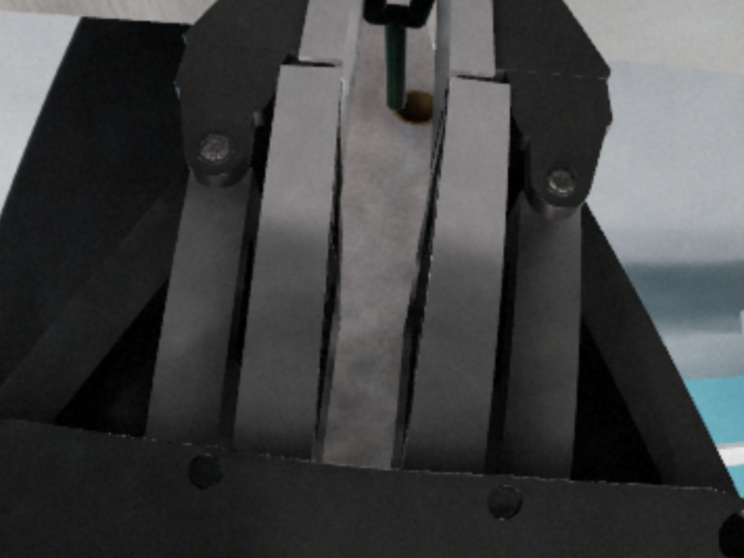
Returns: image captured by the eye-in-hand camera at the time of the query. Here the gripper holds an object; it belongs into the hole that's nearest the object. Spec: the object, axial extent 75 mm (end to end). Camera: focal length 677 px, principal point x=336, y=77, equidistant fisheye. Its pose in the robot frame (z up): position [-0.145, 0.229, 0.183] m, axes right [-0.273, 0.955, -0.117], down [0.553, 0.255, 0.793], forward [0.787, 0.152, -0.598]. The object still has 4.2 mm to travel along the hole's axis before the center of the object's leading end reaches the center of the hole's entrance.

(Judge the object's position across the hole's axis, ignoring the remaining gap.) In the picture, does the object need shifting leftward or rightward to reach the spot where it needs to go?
It needs shifting rightward.
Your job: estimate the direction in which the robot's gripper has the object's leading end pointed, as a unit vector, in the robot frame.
[0.95, 0.30, 0.00]
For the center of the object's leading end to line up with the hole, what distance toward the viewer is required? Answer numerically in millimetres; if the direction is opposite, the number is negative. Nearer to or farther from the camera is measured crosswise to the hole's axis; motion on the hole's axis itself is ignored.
-2.8
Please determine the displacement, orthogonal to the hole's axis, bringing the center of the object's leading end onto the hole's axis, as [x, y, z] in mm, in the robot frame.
[-1.4, 4.7, -2.6]
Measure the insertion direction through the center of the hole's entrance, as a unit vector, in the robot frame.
[0.96, 0.29, 0.00]
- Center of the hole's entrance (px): x=415, y=107
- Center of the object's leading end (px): x=395, y=104
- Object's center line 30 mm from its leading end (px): x=401, y=17
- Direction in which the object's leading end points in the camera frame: [0.03, 0.61, 0.80]
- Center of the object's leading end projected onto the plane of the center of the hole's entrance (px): x=394, y=114
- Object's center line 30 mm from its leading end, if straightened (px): x=403, y=17
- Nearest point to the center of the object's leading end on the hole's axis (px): x=417, y=97
